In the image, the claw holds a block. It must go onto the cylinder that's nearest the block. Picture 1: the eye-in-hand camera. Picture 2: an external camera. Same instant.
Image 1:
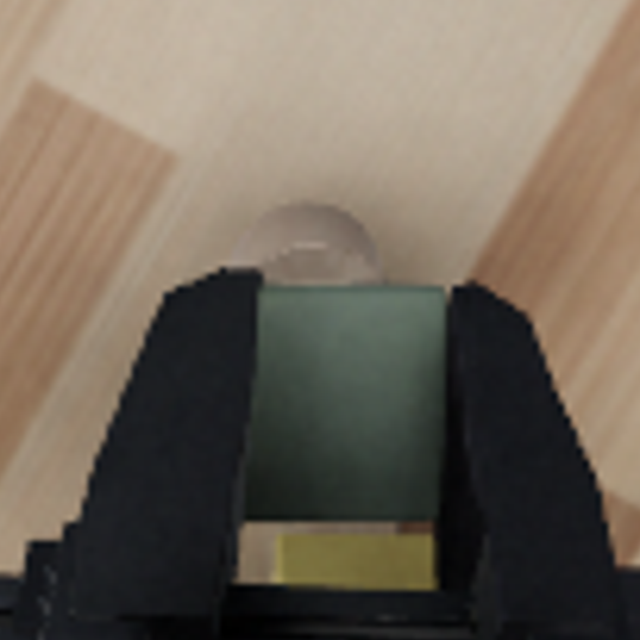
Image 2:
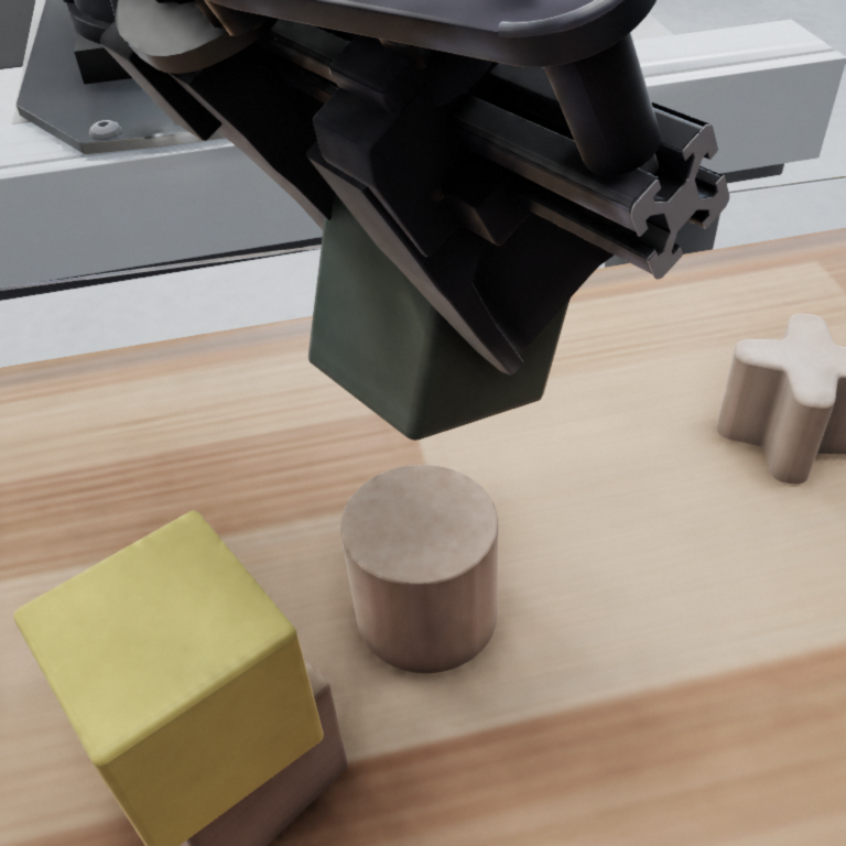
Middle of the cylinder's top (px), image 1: x=312, y=327
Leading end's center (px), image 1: x=326, y=383
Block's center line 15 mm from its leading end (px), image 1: x=332, y=394
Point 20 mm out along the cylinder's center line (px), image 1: x=319, y=373
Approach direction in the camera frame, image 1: [-0.10, -0.13, 0.99]
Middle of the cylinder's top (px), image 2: x=418, y=519
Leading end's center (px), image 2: x=425, y=379
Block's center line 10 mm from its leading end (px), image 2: x=436, y=323
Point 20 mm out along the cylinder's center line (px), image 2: x=412, y=441
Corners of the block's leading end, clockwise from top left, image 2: x=303, y=359, x=437, y=327, x=546, y=399, x=410, y=444
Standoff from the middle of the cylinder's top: 31.7 mm
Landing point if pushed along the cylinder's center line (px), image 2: x=433, y=511
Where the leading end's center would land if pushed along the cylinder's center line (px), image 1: x=314, y=309

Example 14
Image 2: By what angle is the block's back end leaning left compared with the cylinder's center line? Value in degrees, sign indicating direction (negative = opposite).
-12

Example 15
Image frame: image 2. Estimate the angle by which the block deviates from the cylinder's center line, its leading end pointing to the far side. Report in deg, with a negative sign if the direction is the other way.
-11

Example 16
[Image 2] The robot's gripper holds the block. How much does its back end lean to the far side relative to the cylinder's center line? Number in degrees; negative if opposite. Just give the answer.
11

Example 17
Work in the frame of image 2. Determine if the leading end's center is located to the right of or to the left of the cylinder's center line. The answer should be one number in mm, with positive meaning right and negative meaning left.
2.7

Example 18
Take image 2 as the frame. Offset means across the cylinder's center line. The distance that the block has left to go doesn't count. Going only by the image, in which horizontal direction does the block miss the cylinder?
Rightward

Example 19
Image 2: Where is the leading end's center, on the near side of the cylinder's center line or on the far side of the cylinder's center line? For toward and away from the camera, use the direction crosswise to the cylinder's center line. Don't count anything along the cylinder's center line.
Far side

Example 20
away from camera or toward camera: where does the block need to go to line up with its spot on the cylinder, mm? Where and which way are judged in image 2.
toward camera, 1.7 mm

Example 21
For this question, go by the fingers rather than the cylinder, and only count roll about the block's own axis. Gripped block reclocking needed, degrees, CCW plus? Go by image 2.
-2°
